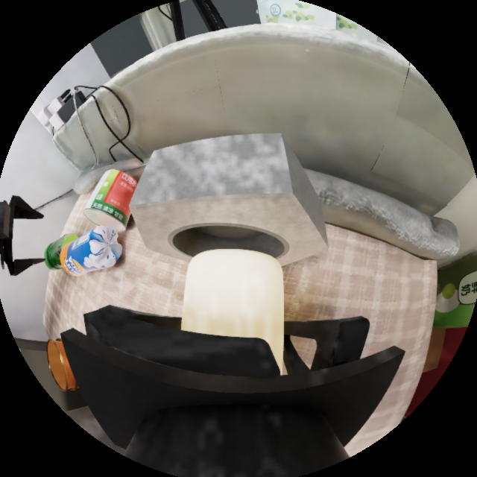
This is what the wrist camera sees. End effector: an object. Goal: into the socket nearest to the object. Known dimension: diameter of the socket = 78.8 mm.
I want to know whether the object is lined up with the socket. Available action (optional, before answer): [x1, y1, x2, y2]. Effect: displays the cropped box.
[130, 200, 330, 400]
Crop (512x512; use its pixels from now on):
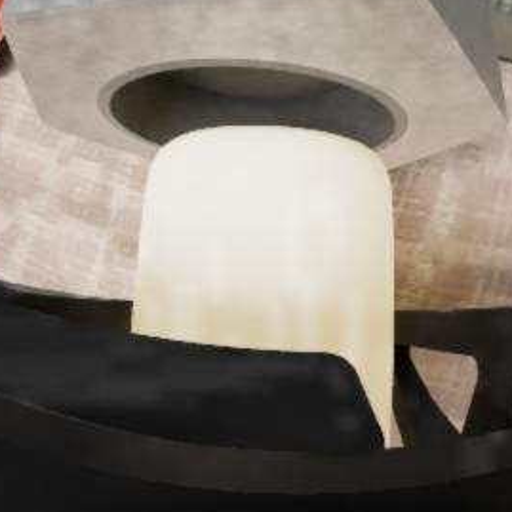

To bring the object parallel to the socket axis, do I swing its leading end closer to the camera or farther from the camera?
closer

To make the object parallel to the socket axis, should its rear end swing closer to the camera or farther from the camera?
farther

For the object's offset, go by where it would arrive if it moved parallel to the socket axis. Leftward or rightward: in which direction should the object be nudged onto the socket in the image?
Leftward

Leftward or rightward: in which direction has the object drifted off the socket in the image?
Rightward

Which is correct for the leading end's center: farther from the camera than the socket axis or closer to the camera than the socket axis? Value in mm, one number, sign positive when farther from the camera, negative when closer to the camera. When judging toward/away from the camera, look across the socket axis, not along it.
+15.3

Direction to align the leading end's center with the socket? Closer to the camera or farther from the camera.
closer

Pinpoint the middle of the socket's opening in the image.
[251, 129]

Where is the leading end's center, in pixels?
[270, 159]

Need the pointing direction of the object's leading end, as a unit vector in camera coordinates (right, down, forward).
[0.04, -0.91, 0.41]

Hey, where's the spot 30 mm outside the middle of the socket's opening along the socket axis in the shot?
[243, 238]

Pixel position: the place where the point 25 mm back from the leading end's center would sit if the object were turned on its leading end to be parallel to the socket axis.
[266, 240]

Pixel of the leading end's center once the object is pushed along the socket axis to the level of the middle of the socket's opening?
[271, 146]

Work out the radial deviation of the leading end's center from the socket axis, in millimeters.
16.5
